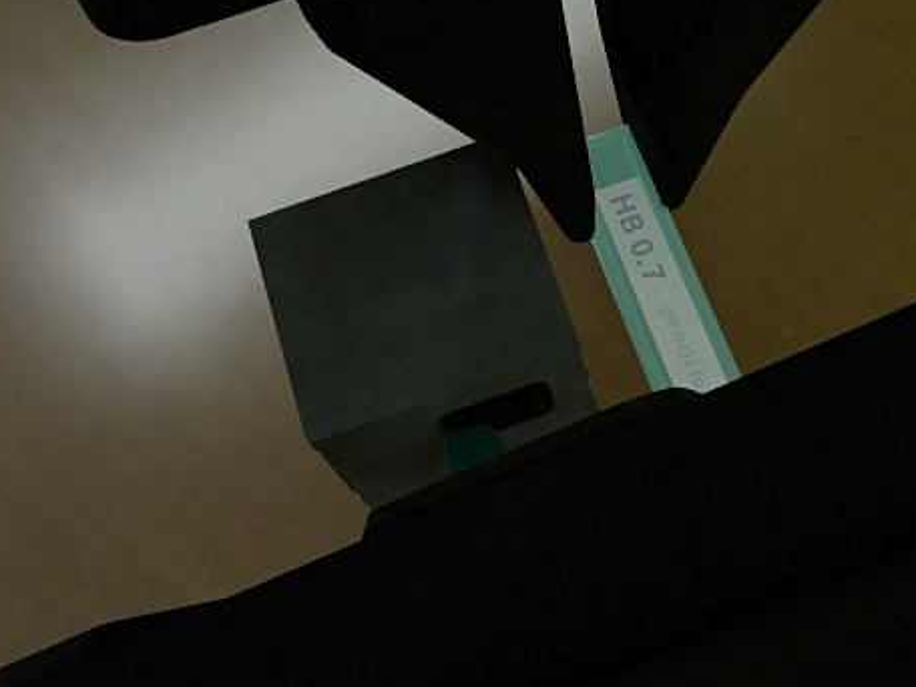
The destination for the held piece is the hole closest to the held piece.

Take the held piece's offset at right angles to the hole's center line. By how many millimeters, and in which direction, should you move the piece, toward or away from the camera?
1 mm toward the camera
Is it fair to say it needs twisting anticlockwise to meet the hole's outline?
Yes
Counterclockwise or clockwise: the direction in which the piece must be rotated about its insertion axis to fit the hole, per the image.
counterclockwise
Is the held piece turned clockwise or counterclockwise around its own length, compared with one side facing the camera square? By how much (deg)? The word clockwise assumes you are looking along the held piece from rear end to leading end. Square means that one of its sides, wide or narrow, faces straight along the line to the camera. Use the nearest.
10° clockwise
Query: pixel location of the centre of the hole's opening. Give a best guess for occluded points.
(496, 414)
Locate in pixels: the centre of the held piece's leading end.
(467, 432)
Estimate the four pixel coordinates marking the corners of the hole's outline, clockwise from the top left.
(432, 418), (545, 378), (557, 410), (450, 448)
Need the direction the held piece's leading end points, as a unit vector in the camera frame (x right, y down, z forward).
[-0.32, -0.87, 0.38]
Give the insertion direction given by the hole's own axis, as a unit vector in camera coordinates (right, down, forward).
[-0.32, -0.87, 0.36]
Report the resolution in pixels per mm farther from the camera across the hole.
3.7
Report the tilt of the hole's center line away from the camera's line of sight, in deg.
66
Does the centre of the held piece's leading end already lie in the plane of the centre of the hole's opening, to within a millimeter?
Yes
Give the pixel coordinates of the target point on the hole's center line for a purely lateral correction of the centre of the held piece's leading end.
(497, 416)
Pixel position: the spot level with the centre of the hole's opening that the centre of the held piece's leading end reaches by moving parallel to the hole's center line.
(466, 429)
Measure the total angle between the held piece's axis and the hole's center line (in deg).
1
